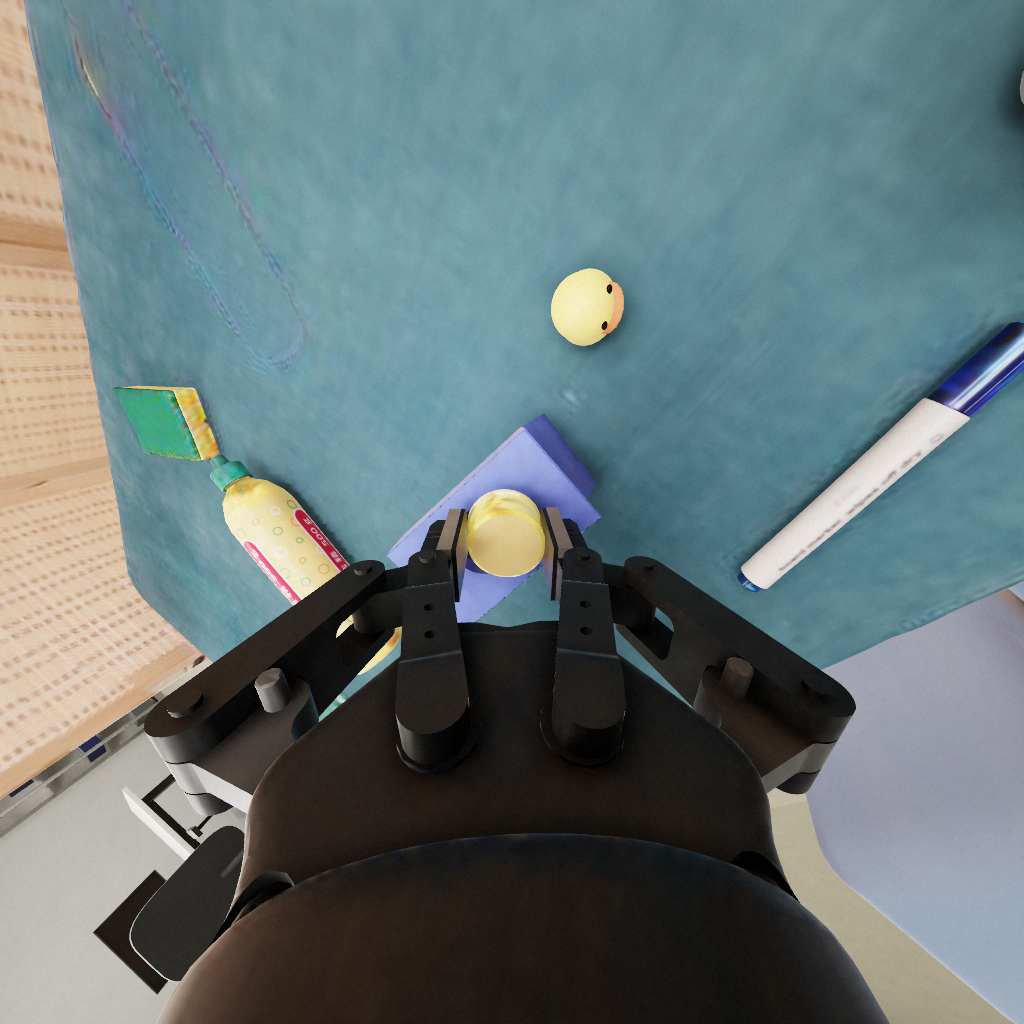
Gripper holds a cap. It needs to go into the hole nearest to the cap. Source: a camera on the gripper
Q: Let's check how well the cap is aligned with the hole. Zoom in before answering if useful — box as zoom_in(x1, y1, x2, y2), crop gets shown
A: zoom_in(410, 400, 620, 610)
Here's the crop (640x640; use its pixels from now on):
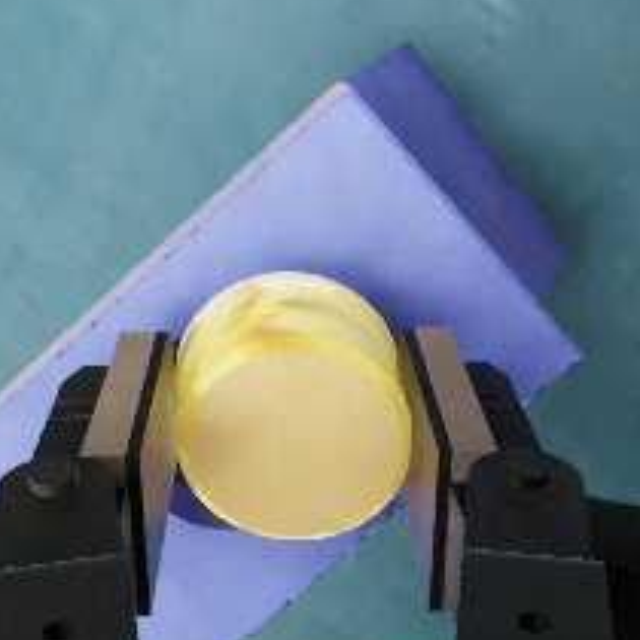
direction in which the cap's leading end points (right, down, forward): [-0.04, -0.40, 0.92]
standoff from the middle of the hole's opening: 9.1 mm
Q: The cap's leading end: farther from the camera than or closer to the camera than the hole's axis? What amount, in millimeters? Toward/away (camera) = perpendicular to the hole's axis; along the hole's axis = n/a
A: 12.4 mm closer
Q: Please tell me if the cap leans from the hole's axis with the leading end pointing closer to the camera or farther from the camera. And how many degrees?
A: 9 deg closer
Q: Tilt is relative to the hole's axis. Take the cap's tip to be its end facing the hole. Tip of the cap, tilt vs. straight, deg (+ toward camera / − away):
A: 9°
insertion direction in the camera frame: [-0.03, -0.24, 0.97]
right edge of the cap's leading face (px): [397, 377]
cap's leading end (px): [287, 373]
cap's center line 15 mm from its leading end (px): [290, 420]
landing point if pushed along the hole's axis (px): [286, 358]
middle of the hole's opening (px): [230, 430]
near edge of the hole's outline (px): [234, 324]
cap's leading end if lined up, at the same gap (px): [227, 450]
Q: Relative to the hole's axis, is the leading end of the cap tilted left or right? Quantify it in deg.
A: 1 deg left
